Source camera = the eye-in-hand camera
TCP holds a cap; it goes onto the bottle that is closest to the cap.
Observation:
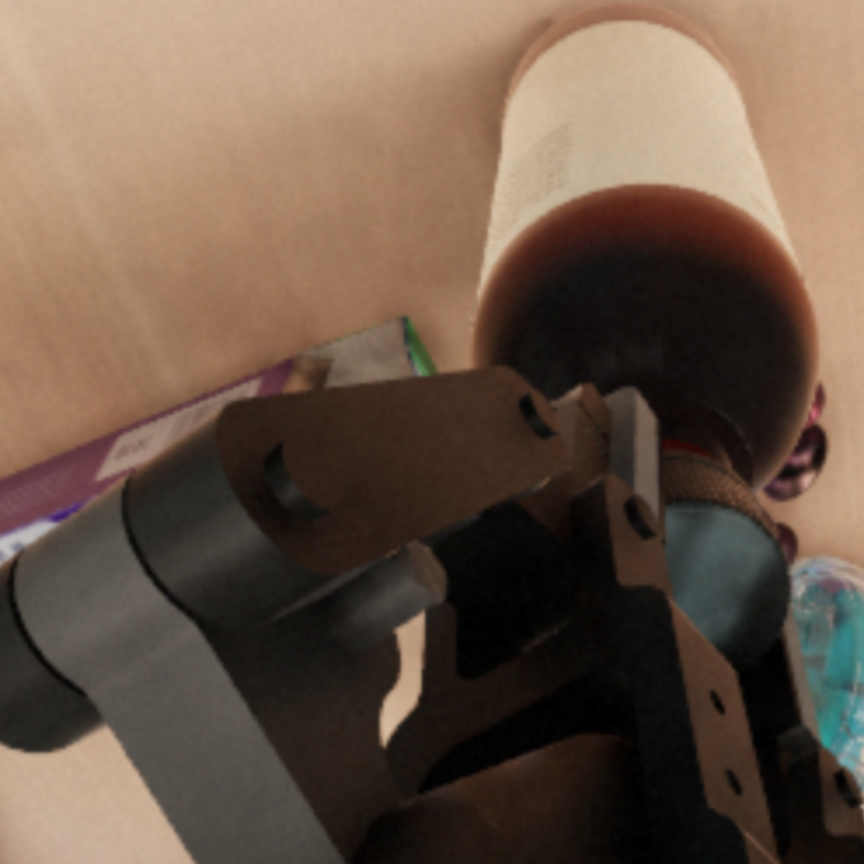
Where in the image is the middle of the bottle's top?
(655, 479)
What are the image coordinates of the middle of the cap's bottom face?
(661, 549)
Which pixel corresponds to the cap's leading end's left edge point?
(556, 563)
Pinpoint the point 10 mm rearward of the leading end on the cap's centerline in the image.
(673, 579)
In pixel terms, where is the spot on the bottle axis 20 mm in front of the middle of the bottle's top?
(661, 556)
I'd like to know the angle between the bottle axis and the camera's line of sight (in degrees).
35
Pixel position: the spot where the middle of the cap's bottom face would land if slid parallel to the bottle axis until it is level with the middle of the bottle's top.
(653, 453)
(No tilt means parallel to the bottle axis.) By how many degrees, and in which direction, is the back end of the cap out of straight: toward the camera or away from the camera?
13°, toward the camera
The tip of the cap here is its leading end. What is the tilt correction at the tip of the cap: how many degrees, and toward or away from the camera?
13° toward the camera
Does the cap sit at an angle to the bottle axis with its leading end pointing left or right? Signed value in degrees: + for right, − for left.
-7
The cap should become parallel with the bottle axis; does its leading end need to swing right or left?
right
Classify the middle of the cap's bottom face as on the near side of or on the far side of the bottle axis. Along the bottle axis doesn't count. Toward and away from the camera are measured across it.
near side
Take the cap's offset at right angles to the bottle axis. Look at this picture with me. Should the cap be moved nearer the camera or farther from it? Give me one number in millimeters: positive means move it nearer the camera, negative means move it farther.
-5.1 mm
